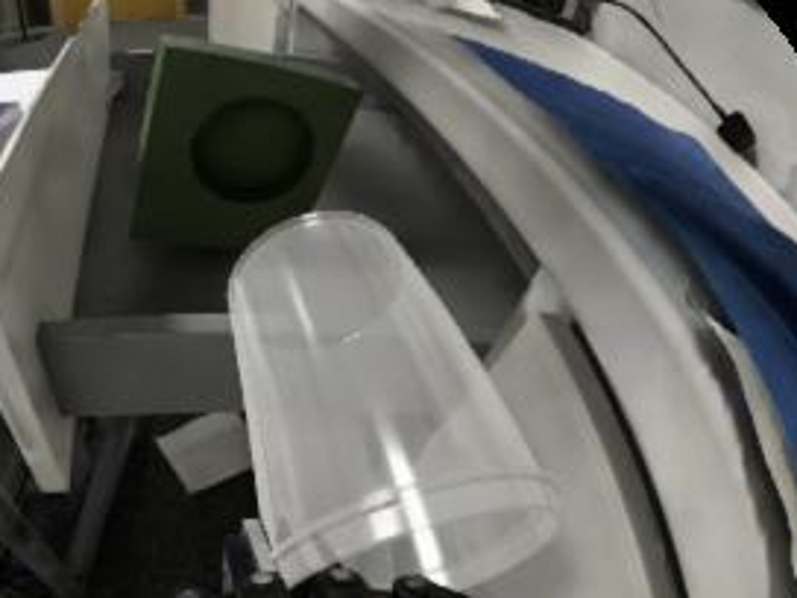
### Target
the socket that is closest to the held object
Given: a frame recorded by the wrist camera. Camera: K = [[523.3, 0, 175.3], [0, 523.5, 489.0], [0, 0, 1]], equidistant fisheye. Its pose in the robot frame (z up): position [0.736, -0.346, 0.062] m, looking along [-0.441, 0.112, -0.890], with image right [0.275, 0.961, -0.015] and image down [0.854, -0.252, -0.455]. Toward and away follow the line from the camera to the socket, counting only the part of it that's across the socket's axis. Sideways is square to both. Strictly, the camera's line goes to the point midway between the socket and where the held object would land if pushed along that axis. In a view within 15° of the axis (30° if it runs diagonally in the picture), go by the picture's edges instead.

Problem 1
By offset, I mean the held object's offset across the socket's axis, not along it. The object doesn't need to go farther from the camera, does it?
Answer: Yes, it does.
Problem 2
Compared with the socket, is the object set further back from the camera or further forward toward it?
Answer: Further forward
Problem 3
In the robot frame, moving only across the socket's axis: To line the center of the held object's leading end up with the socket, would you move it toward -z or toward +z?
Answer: -z
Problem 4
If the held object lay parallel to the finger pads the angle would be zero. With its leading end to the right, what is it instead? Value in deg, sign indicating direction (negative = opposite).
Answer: -5
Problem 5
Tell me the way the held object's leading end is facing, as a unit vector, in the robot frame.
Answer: [-0.99, 0.17, -0.01]
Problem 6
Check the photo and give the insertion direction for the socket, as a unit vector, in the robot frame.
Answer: [-0.99, 0.17, 0.00]
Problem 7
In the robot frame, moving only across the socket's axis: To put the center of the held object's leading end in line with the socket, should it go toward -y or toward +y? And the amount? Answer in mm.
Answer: +y, 7.4 mm
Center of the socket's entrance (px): (253, 152)
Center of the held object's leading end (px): (317, 285)
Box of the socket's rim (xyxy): [190, 96, 314, 203]
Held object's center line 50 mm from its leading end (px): (353, 372)
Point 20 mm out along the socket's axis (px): (260, 165)
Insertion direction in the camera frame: [-0.11, -0.88, 0.45]
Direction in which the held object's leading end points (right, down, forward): [-0.11, -0.88, 0.46]
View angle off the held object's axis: 45°
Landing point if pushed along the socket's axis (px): (244, 132)
